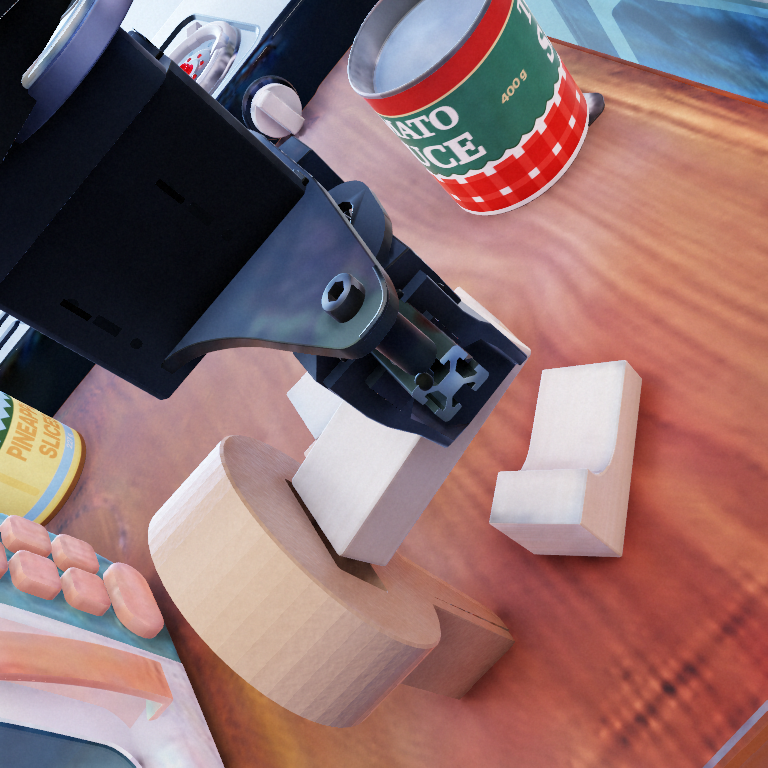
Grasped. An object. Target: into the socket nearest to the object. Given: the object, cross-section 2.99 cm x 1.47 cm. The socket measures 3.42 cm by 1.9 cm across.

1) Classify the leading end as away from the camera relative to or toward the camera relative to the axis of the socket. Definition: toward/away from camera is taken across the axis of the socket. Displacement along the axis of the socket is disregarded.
Toward
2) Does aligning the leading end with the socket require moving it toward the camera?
No
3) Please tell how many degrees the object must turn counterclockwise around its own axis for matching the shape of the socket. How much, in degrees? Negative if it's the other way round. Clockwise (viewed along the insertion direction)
1
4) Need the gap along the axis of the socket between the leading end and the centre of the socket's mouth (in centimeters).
0.24
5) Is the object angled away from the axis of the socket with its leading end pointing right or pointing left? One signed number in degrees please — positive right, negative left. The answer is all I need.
9
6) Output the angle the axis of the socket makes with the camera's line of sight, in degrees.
75
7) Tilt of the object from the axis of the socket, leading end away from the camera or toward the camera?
Away
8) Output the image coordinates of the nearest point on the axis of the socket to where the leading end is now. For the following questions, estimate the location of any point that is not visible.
[341, 526]
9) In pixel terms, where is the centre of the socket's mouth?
[334, 533]
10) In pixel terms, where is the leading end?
[335, 524]
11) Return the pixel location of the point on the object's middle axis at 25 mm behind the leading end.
[391, 440]
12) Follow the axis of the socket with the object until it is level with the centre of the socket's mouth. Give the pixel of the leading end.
[329, 531]
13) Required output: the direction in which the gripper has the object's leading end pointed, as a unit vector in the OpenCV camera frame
[-0.53, 0.82, 0.20]
